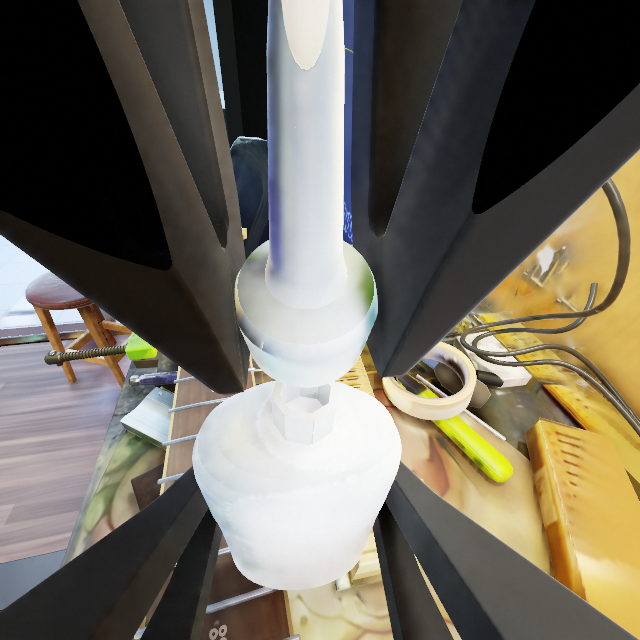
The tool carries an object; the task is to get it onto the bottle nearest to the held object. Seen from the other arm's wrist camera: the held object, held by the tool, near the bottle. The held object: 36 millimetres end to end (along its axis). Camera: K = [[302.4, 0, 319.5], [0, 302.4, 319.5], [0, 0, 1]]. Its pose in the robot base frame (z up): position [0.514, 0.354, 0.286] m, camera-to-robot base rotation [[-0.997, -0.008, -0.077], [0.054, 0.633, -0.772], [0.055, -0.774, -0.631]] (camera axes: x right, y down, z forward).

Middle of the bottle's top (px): (305, 390)
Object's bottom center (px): (306, 329)
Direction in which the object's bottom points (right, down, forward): [-0.04, 0.47, 0.88]
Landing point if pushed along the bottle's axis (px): (303, 402)
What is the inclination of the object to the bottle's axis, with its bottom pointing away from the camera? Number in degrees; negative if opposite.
23.0
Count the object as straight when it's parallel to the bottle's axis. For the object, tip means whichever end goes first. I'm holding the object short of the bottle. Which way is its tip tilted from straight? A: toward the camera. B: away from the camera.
B
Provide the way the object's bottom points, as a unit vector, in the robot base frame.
[-0.03, -0.39, -0.92]
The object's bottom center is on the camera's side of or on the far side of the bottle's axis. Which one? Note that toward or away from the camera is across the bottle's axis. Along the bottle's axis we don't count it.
Camera's side
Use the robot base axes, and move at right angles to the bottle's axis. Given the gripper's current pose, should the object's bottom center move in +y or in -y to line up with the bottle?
-y
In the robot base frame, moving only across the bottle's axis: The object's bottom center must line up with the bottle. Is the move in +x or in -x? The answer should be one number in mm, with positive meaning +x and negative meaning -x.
-0.3
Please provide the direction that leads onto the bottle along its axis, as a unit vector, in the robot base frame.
[0.00, 0.00, -1.00]
